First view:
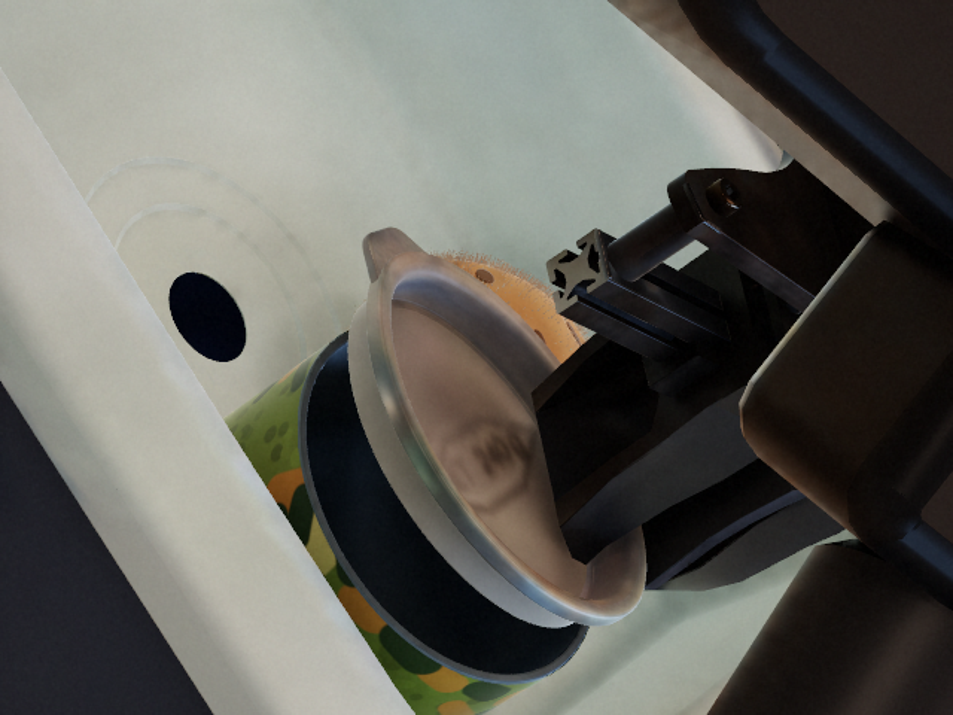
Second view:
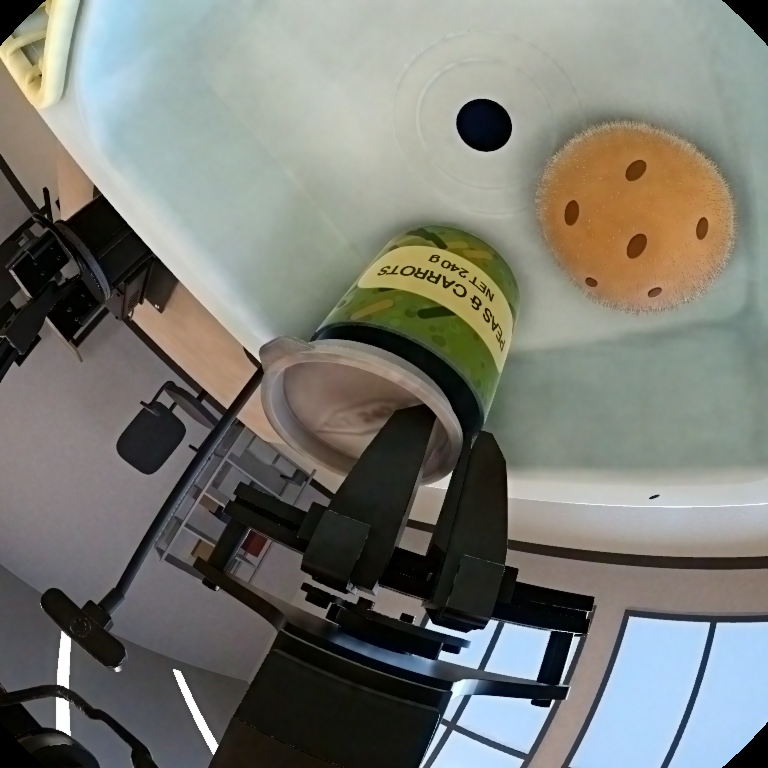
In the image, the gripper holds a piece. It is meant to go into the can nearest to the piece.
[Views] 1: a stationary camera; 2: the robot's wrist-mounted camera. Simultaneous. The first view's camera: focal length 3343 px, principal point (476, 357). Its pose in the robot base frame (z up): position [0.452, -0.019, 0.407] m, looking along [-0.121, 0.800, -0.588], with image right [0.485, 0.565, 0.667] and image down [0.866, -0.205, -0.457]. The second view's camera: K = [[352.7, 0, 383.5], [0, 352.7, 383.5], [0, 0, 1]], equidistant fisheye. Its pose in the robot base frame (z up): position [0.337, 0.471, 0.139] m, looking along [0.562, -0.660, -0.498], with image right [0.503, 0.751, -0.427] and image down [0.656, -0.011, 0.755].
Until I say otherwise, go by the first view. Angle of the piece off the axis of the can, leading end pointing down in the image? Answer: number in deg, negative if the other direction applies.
0
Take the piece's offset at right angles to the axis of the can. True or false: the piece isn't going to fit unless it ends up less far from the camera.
False
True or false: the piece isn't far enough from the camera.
True
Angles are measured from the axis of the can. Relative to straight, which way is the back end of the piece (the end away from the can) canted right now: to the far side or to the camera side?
Far side
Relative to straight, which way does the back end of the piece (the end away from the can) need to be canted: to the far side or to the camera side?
Camera side
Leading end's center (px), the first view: (469, 461)
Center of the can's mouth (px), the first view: (453, 499)
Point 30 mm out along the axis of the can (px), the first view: (583, 414)
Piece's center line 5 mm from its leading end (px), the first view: (494, 445)
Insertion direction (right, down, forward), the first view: [-0.67, 0.46, 0.59]
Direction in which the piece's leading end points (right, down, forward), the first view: [-0.76, 0.52, 0.39]
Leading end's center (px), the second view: (364, 411)
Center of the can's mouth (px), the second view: (390, 394)
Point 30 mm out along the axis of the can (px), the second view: (347, 473)
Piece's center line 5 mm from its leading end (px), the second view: (359, 423)
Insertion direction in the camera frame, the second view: [0.43, -0.75, 0.50]
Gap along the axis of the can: 0.95 cm
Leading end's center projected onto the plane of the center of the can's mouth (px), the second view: (377, 388)
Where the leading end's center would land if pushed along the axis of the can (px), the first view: (429, 488)
